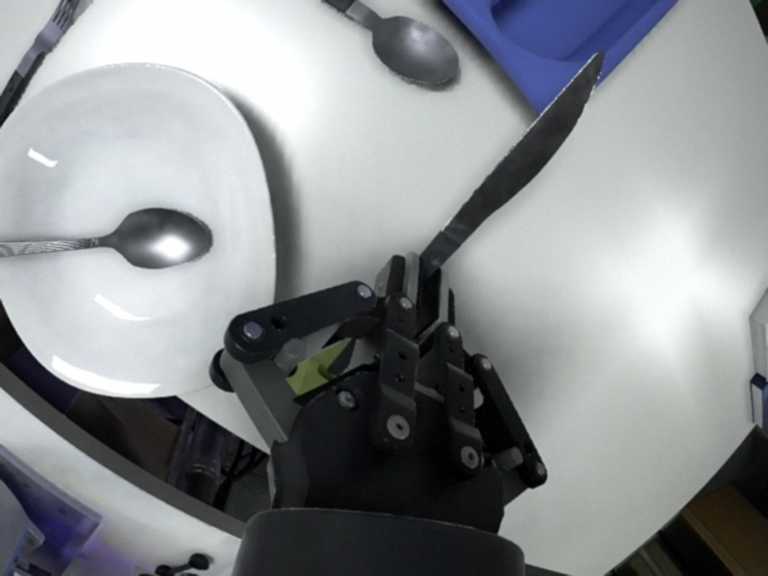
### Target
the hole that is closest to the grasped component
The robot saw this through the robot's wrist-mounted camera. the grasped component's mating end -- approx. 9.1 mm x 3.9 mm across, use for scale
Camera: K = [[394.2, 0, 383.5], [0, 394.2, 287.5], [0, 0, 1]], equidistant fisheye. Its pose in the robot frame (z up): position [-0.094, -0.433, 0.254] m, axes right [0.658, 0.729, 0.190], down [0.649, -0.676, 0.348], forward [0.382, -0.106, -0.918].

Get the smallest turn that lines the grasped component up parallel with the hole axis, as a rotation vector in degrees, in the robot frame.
[5, 5, -11]

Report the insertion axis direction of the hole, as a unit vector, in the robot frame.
[0.03, -0.91, -0.42]

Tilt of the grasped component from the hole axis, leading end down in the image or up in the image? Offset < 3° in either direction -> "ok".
down

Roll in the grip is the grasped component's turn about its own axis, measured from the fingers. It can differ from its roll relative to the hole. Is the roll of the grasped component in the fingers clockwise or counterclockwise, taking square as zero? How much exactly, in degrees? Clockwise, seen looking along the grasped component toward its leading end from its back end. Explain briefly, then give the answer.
Across its leading end, its midline runs from [326, 369] to [338, 376]
Square in the fingers, that would run from [326, 369] to [338, 376]
So it's rolled about 0°
Answer: 0°

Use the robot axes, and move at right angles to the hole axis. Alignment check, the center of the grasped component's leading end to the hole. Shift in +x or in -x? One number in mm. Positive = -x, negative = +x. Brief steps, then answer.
Move down in the image ≈ -1.4 mm, along [0.84, -0.20, 0.50]
Move away from the camera ≈ -0.7 mm, along [0.54, 0.37, -0.75]
x: -1.4 × 0.84 + -0.7 × 0.54 = -1.6 mm
Answer: 1.6

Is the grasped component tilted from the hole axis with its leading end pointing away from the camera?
yes

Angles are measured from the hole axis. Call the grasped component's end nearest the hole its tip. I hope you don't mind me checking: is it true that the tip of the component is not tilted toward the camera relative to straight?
Yes

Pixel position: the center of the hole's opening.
[326, 373]

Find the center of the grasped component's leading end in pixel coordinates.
[332, 372]

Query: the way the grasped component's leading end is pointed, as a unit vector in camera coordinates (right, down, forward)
[-0.56, 0.67, 0.49]

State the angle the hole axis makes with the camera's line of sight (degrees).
47°

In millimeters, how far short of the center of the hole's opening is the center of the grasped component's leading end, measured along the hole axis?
4.0 mm

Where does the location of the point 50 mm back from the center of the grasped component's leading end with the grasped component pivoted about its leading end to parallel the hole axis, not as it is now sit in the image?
[392, 338]

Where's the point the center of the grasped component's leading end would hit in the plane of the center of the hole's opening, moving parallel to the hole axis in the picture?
[328, 375]

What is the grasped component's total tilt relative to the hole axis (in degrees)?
14°
